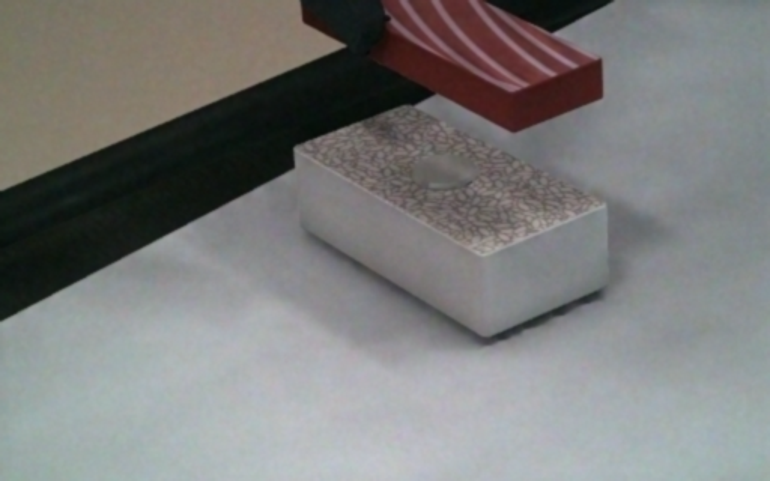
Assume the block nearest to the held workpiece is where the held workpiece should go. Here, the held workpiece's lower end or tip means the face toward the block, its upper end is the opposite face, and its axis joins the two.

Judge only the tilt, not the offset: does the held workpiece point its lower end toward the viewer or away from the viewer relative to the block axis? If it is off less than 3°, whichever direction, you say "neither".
neither
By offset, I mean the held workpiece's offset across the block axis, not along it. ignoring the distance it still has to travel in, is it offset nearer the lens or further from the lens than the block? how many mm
nearer the lens, 3.4 mm
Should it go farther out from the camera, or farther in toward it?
Farther out from the camera, 3.4 mm.
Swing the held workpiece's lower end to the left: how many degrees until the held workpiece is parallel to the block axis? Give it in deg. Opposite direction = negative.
0
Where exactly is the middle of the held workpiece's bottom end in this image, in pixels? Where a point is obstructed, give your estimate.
[447, 59]
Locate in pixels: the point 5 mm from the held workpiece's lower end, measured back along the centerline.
[445, 38]
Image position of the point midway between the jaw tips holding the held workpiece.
[424, 34]
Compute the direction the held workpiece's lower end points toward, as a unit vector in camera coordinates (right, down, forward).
[0.06, 0.87, 0.49]
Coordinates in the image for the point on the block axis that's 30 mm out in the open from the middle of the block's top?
[438, 46]
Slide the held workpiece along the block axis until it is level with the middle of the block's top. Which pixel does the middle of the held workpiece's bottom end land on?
[452, 175]
